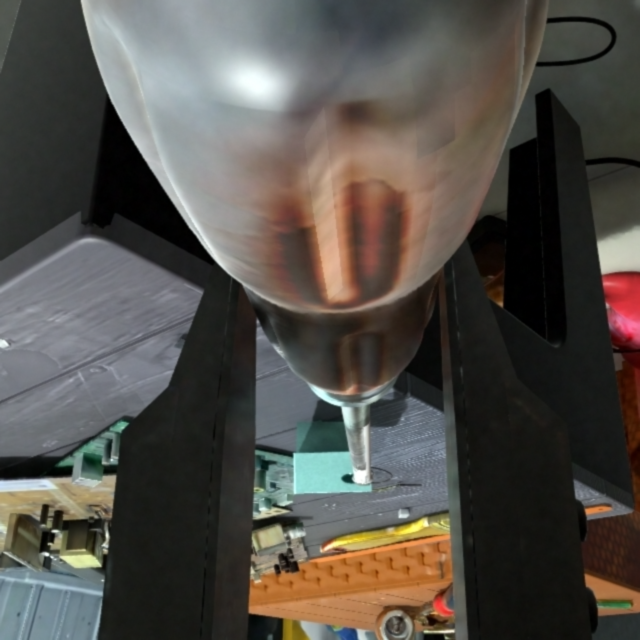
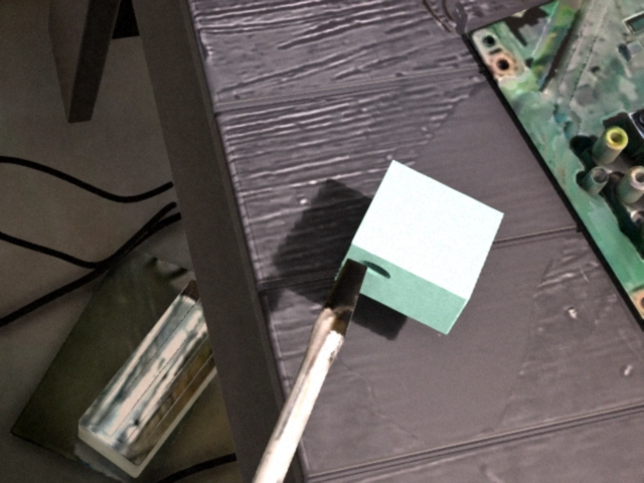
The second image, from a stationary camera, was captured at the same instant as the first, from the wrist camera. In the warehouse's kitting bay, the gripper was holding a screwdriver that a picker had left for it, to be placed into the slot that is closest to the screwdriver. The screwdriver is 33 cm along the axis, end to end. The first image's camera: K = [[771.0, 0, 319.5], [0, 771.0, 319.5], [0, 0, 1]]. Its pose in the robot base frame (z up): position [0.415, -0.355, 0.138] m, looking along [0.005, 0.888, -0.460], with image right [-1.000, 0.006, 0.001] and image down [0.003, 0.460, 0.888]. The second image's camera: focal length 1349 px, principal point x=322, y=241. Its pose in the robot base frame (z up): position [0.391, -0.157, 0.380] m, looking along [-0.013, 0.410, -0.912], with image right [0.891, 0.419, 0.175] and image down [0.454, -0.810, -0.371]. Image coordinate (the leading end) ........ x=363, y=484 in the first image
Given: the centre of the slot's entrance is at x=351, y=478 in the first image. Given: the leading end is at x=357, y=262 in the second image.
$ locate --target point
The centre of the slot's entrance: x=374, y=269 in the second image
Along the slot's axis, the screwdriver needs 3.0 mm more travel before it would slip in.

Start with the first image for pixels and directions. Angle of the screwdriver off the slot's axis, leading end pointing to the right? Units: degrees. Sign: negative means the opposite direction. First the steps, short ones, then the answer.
Leading end at x=363, y=484
50 mm back along its center line: x=361, y=470
If it were straight, that would be at x=369, y=484
The difference has a component of 7.5 px to the left
At about 2.53 px/mm, that's 7.5 / 2.53 = 3.0 mm
Its back end leans asin(3.0 / 50) = 3° that way, so its leading end points to the right
So: 3
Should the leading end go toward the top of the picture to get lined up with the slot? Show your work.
Leading end at x=363, y=484, slot at x=351, y=478
Gap along the axis ≈ 3.0 mm
Pushed straight in, it lands at x=363, y=484
Its miss has a component of 6.4 px toward the bottom of the picture
Scale that way ≈ 2.21 px/mm
Offset = 6.4 / 2.21 = 2.9 mm
So: yes
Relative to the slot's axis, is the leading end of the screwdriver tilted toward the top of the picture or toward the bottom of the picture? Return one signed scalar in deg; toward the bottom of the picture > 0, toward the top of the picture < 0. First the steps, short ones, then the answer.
Leading end at x=363, y=484
50 mm back along its center line: x=361, y=470
If it were straight, that would be at x=369, y=484
The difference has a component of 13.3 px toward the top of the picture
At about 2.58 px/mm, that's 13.3 / 2.58 = 5.2 mm
Its back end leans asin(5.2 / 50) = 6° that way, so its leading end points toward the bottom of the picture
So: 6
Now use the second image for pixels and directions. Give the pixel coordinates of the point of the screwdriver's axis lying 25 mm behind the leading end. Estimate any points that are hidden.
x=327, y=336
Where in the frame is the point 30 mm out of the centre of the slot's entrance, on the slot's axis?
x=336, y=349
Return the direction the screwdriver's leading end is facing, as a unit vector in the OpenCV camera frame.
[0.33, -0.77, 0.55]
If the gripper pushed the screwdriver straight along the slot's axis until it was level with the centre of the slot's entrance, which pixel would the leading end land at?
x=361, y=255
